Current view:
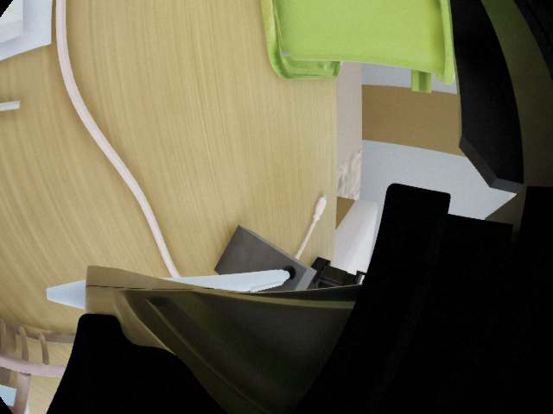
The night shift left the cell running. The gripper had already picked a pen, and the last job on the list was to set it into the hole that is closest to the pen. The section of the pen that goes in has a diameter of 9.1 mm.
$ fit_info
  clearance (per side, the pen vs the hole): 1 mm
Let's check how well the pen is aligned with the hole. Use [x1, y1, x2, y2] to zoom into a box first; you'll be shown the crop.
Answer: [240, 210, 340, 310]
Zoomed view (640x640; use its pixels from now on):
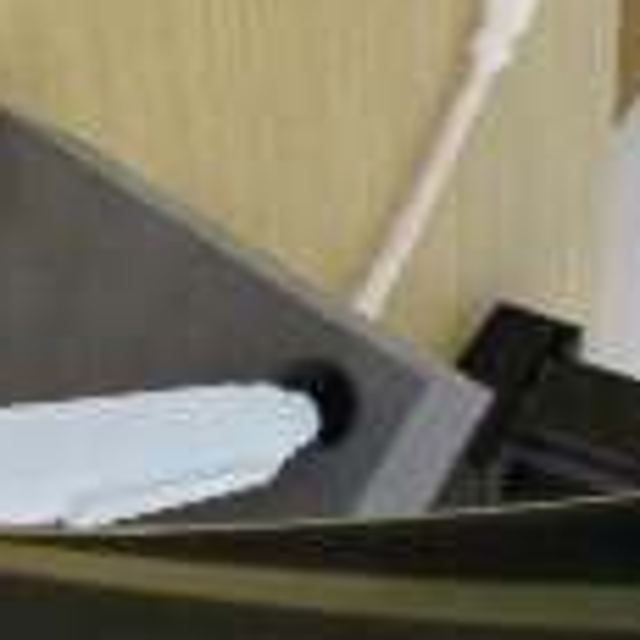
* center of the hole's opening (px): (310,404)
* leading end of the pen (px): (293,419)
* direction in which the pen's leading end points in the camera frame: [0.44, 0.19, 0.88]
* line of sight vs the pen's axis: 24.5°
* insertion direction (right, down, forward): [0.46, 0.31, 0.83]
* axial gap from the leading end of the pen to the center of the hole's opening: 2 mm
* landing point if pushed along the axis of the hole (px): (298,419)
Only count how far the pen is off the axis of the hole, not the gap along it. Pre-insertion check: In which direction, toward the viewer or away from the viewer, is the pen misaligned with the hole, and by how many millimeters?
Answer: Away from the viewer, 1 mm
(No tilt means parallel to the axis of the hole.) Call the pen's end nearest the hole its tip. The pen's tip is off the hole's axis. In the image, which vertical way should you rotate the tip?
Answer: Down
